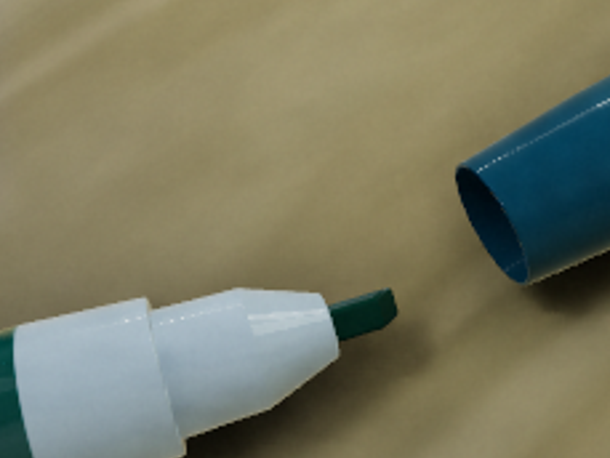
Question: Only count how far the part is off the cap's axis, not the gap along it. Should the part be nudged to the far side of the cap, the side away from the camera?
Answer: No

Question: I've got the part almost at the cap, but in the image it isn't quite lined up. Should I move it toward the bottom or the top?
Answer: top

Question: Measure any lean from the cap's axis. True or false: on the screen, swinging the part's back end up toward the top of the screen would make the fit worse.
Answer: True
